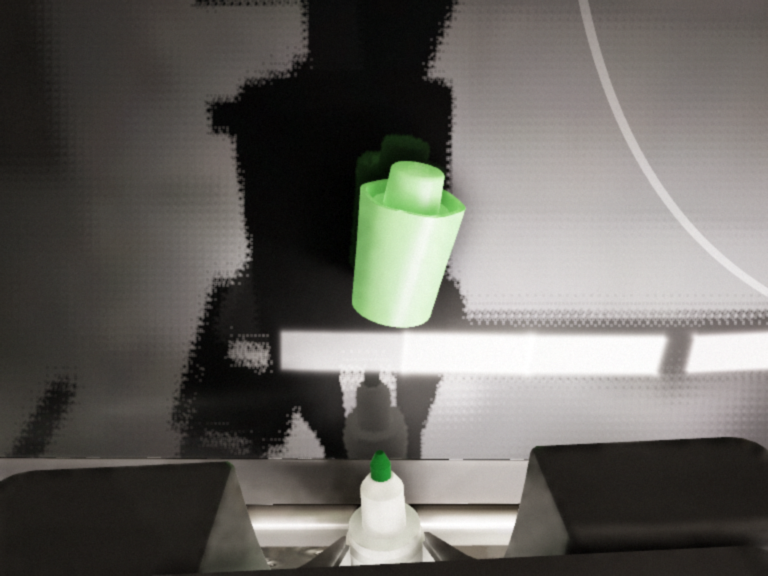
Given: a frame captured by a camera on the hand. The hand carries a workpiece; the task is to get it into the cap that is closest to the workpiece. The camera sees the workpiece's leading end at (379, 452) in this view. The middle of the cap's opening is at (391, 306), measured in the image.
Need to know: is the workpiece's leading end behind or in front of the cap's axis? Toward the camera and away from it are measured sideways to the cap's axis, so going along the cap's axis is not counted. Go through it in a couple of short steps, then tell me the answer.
Leading end at (379, 452), cap at (391, 306)
Gap along the axis ≈ 30.6 mm
Pushed straight in, it lands at (406, 326)
Its miss has a component of 16.2 px toward the viewer
Scale that way ≈ 2.52 px/mm
Offset = 16.2 / 2.52 = 6.4 mm
So: In front
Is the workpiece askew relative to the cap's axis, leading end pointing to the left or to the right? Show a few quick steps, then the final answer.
Leading end at (379, 452)
20 mm back along its center line: (384, 526)
If it were straight, that would be at (364, 521)
The difference has a component of 20.1 px to the right
At about 4.55 px/mm, that's 20.1 / 4.55 = 4.4 mm
Its tail end leans asin(4.4 / 20) = 13° that way, so its leading end points to the left
So: Left
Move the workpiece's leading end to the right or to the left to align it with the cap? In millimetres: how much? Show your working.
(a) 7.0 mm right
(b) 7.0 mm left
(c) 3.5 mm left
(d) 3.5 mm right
Leading end at (379, 452), cap at (391, 306)
Gap along the axis ≈ 30.6 mm
Pushed straight in, it lands at (406, 326)
Its miss has a component of 18.3 px to the right
Scale that way ≈ 5.24 px/mm
Offset = 18.3 / 5.24 = 3.5 mm
So: c
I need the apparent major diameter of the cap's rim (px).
73 px
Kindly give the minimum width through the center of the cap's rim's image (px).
34 px
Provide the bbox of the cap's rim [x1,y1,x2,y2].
[355, 289, 427, 325]
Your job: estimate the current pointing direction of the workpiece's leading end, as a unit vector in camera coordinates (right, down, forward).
[-0.05, -0.92, -0.39]
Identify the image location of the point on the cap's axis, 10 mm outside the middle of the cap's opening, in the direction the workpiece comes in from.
(382, 349)
